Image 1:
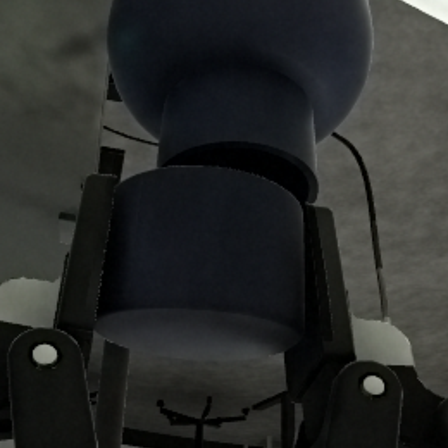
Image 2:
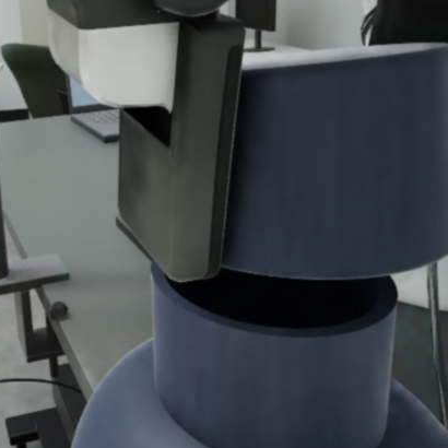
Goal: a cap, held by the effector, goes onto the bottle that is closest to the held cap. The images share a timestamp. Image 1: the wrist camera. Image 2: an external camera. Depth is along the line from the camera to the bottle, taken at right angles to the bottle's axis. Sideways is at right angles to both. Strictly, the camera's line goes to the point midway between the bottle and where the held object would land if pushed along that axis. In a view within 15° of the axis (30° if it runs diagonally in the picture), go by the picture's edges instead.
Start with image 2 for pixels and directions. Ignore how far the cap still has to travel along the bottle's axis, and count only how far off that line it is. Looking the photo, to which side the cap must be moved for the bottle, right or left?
Left
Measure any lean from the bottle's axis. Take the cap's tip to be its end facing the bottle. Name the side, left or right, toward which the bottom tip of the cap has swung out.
right
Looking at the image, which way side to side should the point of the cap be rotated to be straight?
Left
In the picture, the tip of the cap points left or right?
right
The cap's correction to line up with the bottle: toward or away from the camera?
Toward
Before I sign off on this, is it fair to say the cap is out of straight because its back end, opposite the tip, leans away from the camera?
Yes
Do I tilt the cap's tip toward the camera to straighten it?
No.
